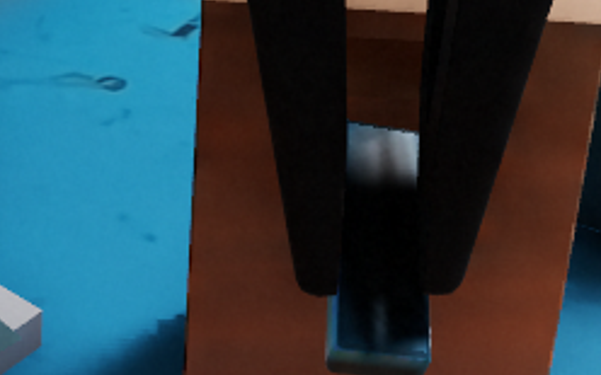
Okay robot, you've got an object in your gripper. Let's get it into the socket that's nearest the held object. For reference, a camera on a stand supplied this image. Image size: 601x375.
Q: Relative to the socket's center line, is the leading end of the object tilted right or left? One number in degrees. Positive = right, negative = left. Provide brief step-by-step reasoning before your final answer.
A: Leading end at (379, 134)
20 mm back along its center line: (378, 288)
If it were straight, that would be at (382, 253)
The difference has a component of 5.5 px left
At about 10.88 px/mm, that's 5.5 / 10.88 = 0.5 mm
Its tail end leans asin(0.5 / 20) = 1° that way, so its leading end points right
So: 1

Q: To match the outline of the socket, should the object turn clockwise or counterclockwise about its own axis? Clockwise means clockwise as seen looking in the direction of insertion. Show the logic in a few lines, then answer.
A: Across its leading end, its midline runs from (335, 127) to (422, 142)
Matched to the socket, that would run from (334, 133) to (424, 136)
So it's rolled about 11° clockwise
So: counterclockwise

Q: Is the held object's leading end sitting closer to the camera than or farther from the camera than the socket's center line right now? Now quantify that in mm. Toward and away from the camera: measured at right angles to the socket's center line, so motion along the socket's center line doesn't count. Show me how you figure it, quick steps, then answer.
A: Leading end at (379, 134), socket at (394, 69)
Gap along the axis ≈ 10.3 mm
Pushed straight in, it lands at (378, 83)
Its miss has a component of 13.3 px farther from the camera
Scale that way ≈ 7.79 px/mm
Offset = 13.3 / 7.79 = 1.7 mm
So: farther, 1.7 mm

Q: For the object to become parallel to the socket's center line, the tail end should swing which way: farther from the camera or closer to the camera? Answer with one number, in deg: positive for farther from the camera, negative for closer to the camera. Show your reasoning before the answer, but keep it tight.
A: Leading end at (379, 134)
20 mm back along its center line: (378, 288)
If it were straight, that would be at (382, 253)
The difference has a component of 37.3 px farther from the camera
At about 8.57 px/mm, that's 37.3 / 8.57 = 4.4 mm
Its tail end leans asin(4.4 / 20) = 13° that way, so its leading end points closer to the camera
So: -13

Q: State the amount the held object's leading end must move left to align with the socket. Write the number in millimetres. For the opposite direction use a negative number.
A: -1.8

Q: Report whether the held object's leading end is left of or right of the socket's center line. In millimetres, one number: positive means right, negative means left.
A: -1.8

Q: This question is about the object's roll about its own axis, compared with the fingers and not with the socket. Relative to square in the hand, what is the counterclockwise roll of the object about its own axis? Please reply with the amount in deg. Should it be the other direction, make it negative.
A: -13
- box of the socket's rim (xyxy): [334, 37, 453, 100]
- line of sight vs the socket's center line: 31 degrees
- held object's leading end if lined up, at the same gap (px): (396, 120)
